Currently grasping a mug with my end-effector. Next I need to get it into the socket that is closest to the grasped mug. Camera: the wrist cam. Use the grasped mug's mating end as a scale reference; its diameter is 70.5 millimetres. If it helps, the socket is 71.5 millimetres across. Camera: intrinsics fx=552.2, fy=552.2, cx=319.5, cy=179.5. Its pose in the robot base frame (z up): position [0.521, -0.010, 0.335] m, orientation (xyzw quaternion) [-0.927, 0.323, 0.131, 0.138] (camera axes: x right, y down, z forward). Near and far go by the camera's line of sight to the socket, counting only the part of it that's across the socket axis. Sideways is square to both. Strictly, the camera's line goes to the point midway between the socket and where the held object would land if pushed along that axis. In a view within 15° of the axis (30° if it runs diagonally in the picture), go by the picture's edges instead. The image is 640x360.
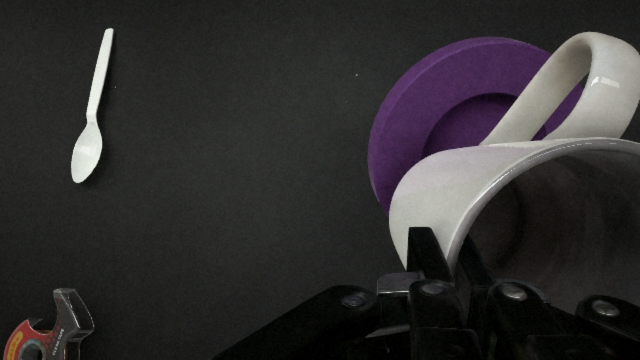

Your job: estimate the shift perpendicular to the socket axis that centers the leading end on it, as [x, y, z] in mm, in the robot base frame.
[32.1, -0.4, -0.3]
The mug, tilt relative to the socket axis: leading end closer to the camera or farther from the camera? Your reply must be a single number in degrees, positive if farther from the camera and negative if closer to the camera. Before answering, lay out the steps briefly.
If it were straight, the mug would be seen about 35° from end-on
It's seen about 19° from end-on
Its rear end leans 35 - 19 = 16° closer to the camera, so its leading end points farther from the camera
So: +16
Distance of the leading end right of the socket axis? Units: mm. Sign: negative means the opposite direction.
-31.9
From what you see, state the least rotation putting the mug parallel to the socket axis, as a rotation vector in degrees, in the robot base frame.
[17, -5, -5]
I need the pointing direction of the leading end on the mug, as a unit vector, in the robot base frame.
[-0.12, 0.44, -0.89]
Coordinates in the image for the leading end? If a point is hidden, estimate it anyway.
(456, 217)
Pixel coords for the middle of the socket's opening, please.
(484, 156)
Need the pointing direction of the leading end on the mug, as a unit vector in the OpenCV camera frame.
[-0.04, -0.10, 0.99]
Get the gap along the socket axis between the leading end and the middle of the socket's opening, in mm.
28.3
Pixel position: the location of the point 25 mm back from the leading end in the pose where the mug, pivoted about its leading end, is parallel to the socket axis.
(476, 241)
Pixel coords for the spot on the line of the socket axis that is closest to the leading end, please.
(508, 177)
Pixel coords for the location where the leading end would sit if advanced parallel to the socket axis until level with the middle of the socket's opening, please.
(437, 193)
